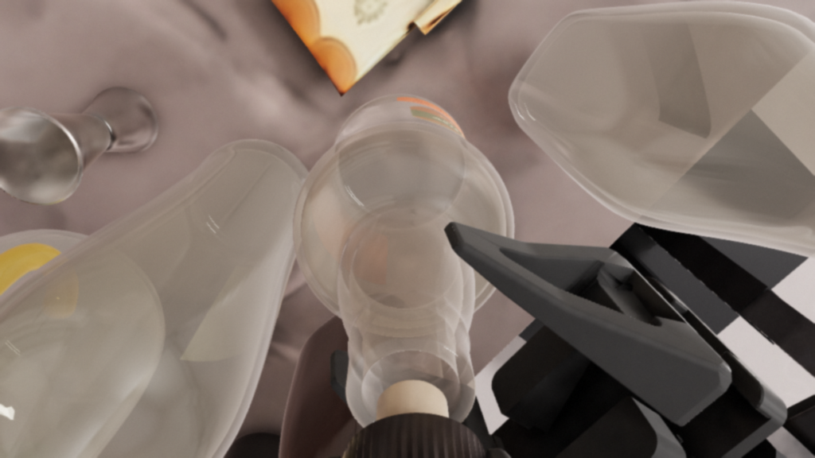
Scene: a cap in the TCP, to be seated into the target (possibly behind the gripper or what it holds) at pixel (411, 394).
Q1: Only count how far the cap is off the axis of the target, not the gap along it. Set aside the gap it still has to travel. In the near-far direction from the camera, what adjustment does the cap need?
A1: Move it farther from the camera.
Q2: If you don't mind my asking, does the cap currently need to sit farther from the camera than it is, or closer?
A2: farther
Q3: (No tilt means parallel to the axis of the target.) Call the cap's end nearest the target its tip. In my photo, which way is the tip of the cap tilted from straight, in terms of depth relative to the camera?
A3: Toward the camera
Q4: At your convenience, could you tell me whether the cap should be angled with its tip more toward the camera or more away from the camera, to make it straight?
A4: Away
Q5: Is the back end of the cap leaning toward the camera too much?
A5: No
